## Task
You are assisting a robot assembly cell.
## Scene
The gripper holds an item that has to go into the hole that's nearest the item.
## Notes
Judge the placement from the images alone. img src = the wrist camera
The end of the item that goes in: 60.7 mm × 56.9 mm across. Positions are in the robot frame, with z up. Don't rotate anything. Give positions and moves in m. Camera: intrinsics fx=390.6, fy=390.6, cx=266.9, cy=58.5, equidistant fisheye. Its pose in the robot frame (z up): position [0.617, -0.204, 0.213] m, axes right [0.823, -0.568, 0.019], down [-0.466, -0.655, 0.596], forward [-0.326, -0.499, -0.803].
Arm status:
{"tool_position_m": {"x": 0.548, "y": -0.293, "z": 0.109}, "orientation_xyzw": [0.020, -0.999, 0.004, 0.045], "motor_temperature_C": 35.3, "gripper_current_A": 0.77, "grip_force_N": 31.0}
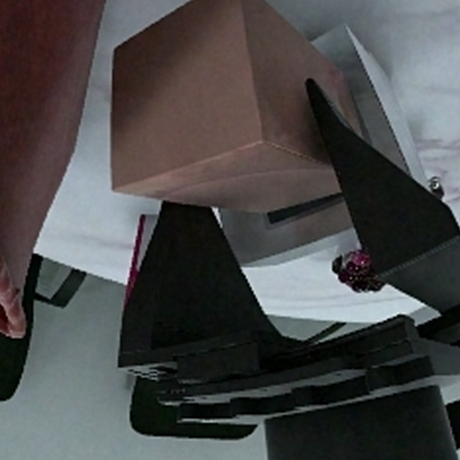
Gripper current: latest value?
0.77 A
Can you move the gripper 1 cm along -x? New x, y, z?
{"x": 0.538, "y": -0.293, "z": 0.109}
